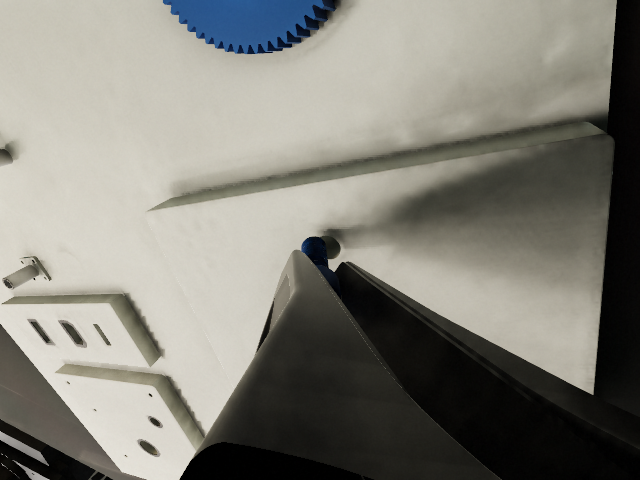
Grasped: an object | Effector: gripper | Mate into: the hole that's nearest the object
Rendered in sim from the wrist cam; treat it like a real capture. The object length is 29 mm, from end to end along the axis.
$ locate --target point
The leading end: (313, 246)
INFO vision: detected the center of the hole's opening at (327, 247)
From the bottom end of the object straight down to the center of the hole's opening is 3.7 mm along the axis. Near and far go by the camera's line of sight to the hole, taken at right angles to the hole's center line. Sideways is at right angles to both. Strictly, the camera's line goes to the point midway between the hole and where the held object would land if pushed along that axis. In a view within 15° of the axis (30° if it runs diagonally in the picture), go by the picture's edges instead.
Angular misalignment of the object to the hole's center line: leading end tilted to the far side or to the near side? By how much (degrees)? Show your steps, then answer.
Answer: Leading end at (313, 246)
10 mm back along its center line: (314, 263)
If it were straight, that would be at (302, 262)
The difference has a component of 4.9 px to the near side
At about 2.56 px/mm, that's 4.9 / 2.56 = 1.9 mm
Its back end leans asin(1.9 / 10) = 11° that way, so its leading end points to the far side
Answer: Far side, 11°
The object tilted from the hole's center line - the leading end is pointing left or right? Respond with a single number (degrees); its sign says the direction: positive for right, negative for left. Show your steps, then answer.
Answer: Leading end at (313, 246)
10 mm back along its center line: (314, 263)
If it were straight, that would be at (302, 262)
The difference has a component of 10.6 px right
At about 3.31 px/mm, that's 10.6 / 3.31 = 3.2 mm
Its back end leans asin(3.2 / 10) = 19° that way, so its leading end points left
Answer: -19
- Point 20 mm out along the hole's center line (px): (305, 281)
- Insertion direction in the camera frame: [0.33, -0.47, 0.82]
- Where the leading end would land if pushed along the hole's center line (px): (317, 241)
